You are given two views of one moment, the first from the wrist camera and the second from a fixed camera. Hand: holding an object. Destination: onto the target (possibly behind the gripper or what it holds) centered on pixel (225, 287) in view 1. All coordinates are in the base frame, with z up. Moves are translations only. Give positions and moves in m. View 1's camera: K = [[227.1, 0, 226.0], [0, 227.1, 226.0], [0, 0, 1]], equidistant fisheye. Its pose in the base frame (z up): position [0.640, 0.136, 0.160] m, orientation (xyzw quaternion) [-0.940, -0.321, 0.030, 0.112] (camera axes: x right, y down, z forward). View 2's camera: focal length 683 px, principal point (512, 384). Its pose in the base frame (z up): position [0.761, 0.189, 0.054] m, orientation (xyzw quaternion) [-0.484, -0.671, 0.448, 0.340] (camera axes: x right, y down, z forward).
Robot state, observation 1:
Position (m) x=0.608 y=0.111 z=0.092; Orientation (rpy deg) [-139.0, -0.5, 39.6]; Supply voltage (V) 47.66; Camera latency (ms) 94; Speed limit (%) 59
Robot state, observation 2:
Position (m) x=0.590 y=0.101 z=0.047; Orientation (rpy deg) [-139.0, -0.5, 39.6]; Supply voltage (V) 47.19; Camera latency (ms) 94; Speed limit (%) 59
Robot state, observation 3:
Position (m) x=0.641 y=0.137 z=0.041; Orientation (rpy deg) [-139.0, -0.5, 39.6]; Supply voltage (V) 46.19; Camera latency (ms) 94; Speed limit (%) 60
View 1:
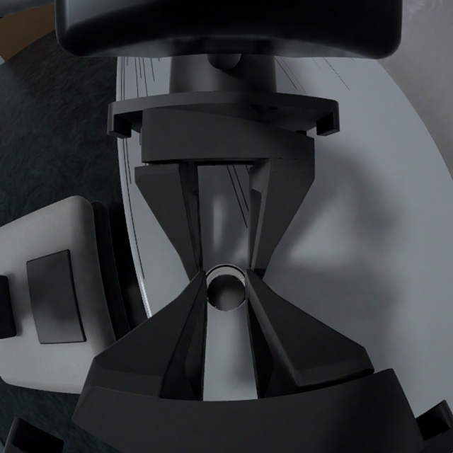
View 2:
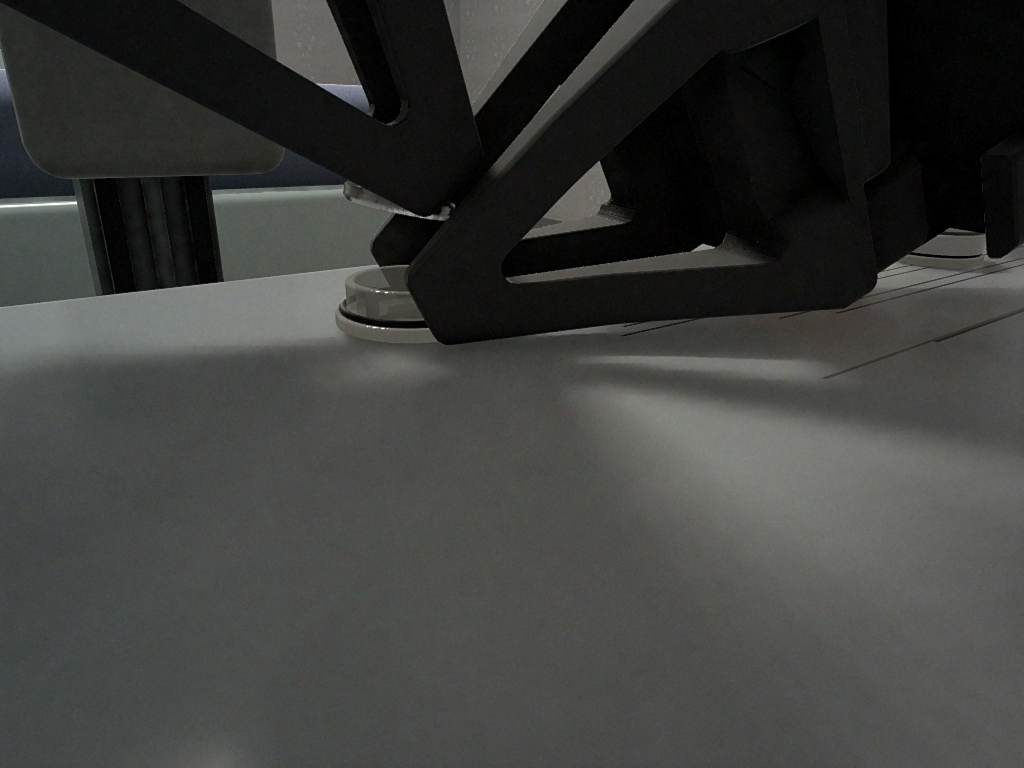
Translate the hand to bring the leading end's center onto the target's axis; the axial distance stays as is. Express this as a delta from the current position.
x=-0.001 y=0.002 z=0.000
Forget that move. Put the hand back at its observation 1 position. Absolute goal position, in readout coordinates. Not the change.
x=0.608 y=0.111 z=0.092
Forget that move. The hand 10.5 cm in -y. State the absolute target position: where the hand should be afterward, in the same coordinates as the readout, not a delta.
x=0.641 y=0.032 z=0.041
